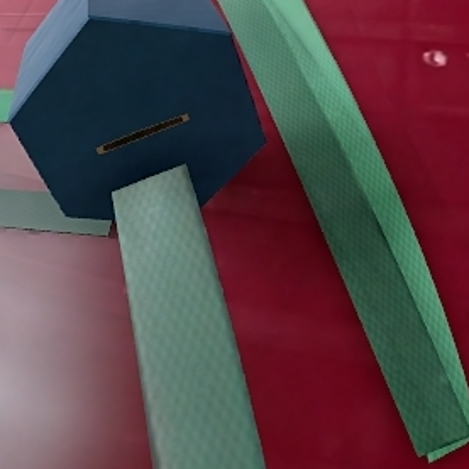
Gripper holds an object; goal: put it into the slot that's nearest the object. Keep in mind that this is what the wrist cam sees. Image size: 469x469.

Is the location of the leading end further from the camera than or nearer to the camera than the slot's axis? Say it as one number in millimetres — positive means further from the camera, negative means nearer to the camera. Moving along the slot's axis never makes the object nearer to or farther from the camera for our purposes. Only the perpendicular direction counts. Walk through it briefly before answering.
Leading end at (148, 177), slot at (141, 133)
Gap along the axis ≈ 5.8 mm
Pushed straight in, it lands at (146, 160)
Its miss has a component of 27.4 px further from the camera
Scale that way ≈ 4.1 px/mm
Offset = 27.4 / 4.1 = 6.7 mm
Answer: 6.7
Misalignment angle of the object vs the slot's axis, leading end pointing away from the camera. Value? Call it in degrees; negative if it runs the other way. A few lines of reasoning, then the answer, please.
If it were straight, the object would be seen about 36° from end-on
It's seen about 48° from end-on
Its tail end leans 48 - 36 = 12° further from the camera, so its leading end points nearer to the camera
Answer: -12
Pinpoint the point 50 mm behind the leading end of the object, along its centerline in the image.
(189, 421)
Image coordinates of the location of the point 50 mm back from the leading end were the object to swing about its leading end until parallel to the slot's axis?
(186, 392)
